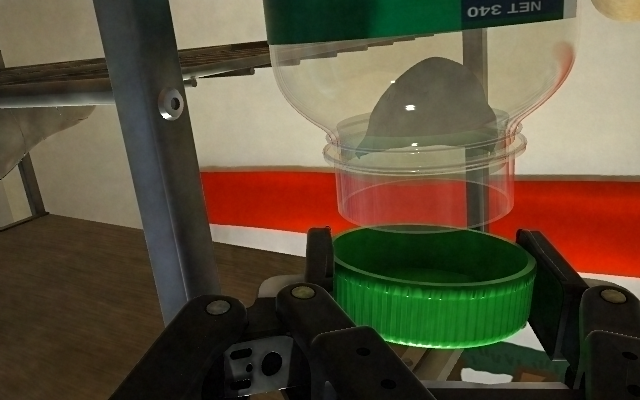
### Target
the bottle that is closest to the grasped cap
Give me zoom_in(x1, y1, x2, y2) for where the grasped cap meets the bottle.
zoom_in(290, 70, 600, 380)
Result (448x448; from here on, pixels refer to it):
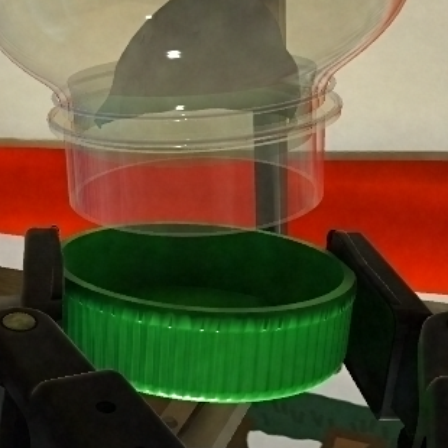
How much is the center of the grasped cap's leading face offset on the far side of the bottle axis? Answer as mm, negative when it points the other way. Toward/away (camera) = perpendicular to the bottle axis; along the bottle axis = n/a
-6.7
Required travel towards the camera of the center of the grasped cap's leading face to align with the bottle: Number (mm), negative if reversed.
-6.7
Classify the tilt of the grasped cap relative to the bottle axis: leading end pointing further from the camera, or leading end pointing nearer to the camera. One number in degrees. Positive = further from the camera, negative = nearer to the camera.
6.9
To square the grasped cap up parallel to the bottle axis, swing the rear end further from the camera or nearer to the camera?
further
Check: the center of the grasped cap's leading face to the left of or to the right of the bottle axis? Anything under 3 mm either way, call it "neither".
neither
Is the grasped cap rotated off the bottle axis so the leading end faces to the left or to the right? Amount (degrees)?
5.2° right
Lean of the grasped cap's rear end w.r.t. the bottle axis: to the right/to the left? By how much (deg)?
5.2° left
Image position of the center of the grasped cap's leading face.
x=197, y=258
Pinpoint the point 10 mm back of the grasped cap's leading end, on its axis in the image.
x=194, y=306
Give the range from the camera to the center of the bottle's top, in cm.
16.2 cm
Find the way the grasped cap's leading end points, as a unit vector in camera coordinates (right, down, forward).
[0.01, -0.98, -0.21]
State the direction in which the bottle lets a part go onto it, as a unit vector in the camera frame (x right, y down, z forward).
[-0.10, -0.95, -0.31]
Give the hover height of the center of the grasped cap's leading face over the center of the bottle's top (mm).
11.9
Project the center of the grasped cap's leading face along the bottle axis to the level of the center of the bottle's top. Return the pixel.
x=195, y=202
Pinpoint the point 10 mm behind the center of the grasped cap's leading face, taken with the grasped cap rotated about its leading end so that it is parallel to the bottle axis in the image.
x=199, y=304
